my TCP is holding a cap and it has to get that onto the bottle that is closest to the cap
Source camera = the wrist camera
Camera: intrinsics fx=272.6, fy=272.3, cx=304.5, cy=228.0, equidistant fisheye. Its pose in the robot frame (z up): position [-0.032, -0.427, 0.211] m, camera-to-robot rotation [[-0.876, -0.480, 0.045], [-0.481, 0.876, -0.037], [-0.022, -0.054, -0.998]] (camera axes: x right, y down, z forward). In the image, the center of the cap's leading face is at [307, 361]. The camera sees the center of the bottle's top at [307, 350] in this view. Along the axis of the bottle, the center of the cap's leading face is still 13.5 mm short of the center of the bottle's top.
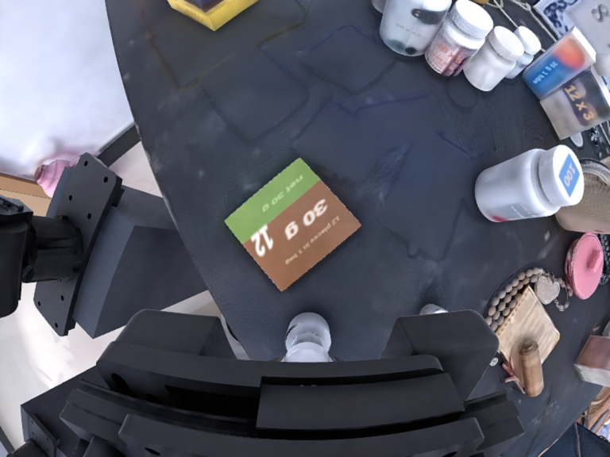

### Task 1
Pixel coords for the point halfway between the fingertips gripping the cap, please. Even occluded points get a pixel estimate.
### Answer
[305, 361]

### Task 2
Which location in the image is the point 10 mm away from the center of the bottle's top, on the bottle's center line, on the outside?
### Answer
[307, 356]

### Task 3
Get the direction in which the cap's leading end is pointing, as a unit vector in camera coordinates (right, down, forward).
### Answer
[0.01, 0.03, 1.00]

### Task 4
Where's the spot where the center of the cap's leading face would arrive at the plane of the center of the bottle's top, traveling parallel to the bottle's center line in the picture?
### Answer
[307, 352]

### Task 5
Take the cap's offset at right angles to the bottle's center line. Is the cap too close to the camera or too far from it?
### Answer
Too far

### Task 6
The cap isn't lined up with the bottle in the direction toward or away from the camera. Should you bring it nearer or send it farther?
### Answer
Nearer

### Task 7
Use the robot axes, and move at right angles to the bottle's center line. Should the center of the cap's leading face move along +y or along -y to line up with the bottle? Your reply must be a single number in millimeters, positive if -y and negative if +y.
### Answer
1.4

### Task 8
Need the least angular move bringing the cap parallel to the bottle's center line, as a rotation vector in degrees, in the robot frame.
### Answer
[1, 1, 0]

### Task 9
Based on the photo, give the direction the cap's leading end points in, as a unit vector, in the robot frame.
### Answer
[0.02, -0.02, -1.00]

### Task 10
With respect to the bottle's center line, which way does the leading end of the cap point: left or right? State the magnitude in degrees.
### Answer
1 deg left

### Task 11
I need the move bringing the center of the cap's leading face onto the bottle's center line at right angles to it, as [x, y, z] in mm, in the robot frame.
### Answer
[0.8, -1.4, 0.0]
